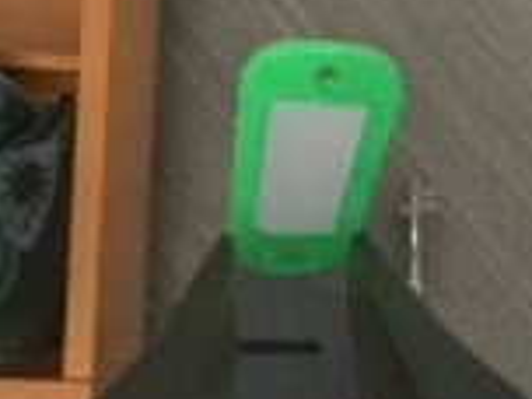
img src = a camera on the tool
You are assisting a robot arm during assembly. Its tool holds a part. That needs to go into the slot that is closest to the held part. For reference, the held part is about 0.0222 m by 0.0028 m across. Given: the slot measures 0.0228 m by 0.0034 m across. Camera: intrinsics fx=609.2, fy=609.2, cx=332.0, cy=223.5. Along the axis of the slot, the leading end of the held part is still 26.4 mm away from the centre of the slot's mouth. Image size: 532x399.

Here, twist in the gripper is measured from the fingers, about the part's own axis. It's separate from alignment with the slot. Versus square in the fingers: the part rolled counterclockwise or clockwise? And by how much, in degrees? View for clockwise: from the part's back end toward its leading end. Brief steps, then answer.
Across its leading end, its midline runs from (255, 269) to (315, 270)
Square in the fingers, that would run from (255, 268) to (315, 271)
So it's rolled about 2° counterclockwise
Final answer: 2 degrees counterclockwise

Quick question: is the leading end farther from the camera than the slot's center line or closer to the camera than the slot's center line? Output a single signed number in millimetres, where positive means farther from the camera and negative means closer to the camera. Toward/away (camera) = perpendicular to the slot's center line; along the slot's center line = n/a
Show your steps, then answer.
Leading end at (285, 270), slot at (268, 347)
Gap along the axis ≈ 26.4 mm
Pushed straight in, it lands at (273, 335)
Its miss has a component of 12.2 px farther from the camera
Scale that way ≈ 4.13 px/mm
Offset = 12.2 / 4.13 = 3.0 mm
Final answer: +3.0

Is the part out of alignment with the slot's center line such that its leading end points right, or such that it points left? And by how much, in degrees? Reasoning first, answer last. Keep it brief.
Leading end at (285, 270)
30 mm back along its center line: (308, 156)
If it were straight, that would be at (306, 160)
The difference has a component of 1.9 px right
At about 6.67 px/mm, that's 1.9 / 6.67 = 0.3 mm
Its back end leans asin(0.3 / 30) = 1° that way, so its leading end points left
Final answer: 1 degree left

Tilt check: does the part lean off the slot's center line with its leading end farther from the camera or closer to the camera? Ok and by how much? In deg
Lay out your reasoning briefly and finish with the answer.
Leading end at (285, 270)
30 mm back along its center line: (308, 156)
If it were straight, that would be at (306, 160)
The difference has a component of 4.2 px farther from the camera
At about 4.77 px/mm, that's 4.2 / 4.77 = 0.9 mm
Its back end leans asin(0.9 / 30) = 2° that way, so its leading end points closer to the camera
Final answer: 2 degrees closer

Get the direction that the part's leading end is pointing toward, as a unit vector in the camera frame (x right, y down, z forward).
[-0.17, 0.63, 0.76]

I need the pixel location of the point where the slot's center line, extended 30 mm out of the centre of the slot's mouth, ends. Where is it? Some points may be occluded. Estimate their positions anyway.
(281, 272)

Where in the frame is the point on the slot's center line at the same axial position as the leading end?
(280, 282)
